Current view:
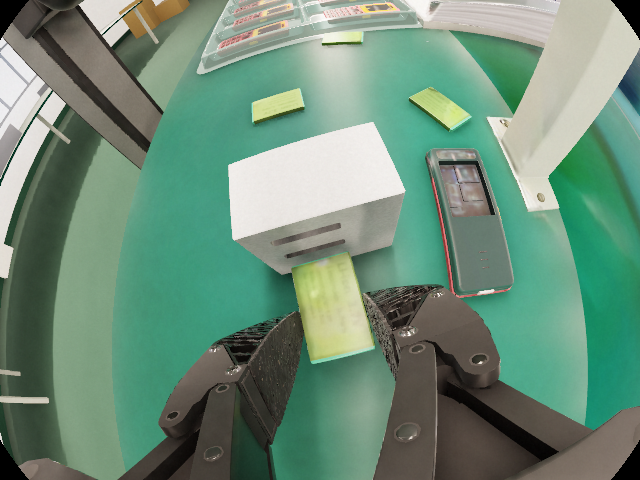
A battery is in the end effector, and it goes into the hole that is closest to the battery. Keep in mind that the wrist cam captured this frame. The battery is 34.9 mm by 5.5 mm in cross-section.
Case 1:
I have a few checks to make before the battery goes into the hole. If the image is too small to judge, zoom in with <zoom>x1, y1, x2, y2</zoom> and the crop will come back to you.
<zoom>220, 180, 420, 380</zoom>
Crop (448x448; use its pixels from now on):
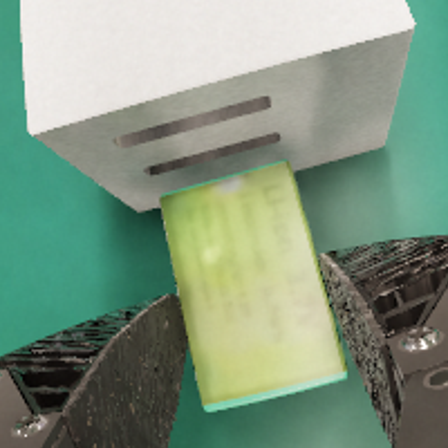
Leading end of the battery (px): (224, 179)
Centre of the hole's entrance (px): (212, 154)
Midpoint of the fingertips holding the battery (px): (252, 292)
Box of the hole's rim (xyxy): [141, 131, 281, 176]
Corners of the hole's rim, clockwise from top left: (141, 168), (279, 131), (281, 141), (149, 176)
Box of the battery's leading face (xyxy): [156, 156, 290, 200]
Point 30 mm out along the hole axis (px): (237, 266)
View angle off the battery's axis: 69°
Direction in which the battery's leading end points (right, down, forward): [-0.22, -0.88, 0.43]
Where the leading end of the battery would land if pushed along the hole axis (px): (218, 153)

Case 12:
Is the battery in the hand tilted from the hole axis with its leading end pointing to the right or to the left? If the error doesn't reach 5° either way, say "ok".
ok

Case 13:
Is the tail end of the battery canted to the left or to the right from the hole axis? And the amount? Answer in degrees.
0°

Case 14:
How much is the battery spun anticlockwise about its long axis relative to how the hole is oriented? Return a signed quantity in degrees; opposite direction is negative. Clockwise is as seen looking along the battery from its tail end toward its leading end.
0

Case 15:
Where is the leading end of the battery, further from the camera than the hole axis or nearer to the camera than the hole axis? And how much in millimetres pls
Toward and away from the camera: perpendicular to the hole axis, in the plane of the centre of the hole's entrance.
Nearer, 0.2 mm

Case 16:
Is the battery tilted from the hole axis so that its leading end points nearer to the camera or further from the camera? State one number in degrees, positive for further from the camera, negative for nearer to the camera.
4

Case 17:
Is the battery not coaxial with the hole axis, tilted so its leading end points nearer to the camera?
No
